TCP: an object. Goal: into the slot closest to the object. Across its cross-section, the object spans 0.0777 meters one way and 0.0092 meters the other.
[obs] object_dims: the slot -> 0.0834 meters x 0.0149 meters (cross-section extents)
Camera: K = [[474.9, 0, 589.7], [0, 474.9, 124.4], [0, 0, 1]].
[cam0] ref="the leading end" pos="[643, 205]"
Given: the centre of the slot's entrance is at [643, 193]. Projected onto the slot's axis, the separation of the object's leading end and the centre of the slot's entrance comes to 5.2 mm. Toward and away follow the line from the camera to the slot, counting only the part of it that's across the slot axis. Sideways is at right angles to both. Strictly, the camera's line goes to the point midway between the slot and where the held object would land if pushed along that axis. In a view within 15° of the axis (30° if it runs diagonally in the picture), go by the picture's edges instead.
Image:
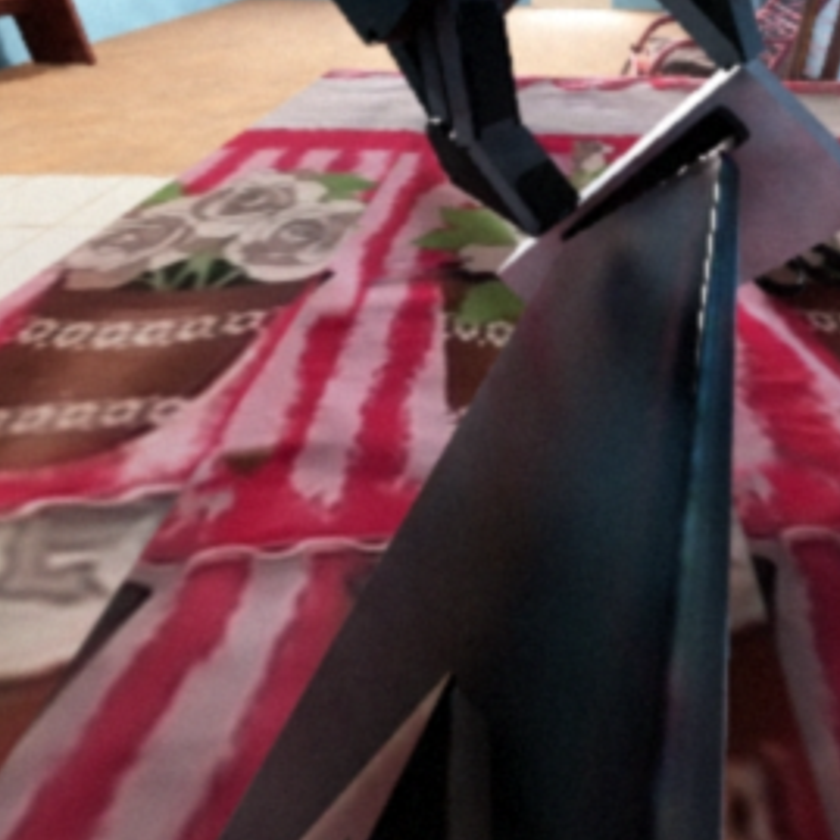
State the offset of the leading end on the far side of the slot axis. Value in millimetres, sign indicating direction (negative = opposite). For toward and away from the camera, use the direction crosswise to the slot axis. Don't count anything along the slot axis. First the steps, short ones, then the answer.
Leading end at [643, 205], slot at [643, 193]
Gap along the axis ≈ 5.2 mm
Pushed straight in, it lands at [647, 198]
Its miss has a component of 2.4 px away from the camera
Scale that way ≈ 2.26 px/mm
Offset = 2.4 / 2.26 = 1.1 mm
Answer: +1.1
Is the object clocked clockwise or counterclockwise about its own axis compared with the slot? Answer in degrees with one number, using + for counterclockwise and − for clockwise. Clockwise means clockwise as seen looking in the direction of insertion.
-7
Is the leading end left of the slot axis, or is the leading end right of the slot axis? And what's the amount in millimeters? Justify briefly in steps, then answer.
Leading end at [643, 205], slot at [643, 193]
Gap along the axis ≈ 5.2 mm
Pushed straight in, it lands at [647, 198]
Its miss has a component of 5.0 px right
Scale that way ≈ 2.75 px/mm
Offset = 5.0 / 2.75 = 1.8 mm
Answer: 1.8 mm right
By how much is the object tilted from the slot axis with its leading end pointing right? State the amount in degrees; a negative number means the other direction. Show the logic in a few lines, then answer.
Leading end at [643, 205]
50 mm back along its center line: [607, 301]
If it were straight, that would be at [594, 299]
The difference has a component of 12.2 px right
At about 3.81 px/mm, that's 12.2 / 3.81 = 3.2 mm
Its back end leans asin(3.2 / 50) = 4° that way, so its leading end points left
Answer: -4
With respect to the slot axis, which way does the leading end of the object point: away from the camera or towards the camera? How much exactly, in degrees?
2° away
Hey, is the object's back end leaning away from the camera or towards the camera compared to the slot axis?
towards
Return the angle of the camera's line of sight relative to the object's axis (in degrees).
33
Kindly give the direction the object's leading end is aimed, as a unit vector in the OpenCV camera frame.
[0.29, -0.36, 0.88]
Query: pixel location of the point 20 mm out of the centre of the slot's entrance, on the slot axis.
[628, 222]
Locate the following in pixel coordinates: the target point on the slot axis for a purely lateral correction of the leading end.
[640, 200]
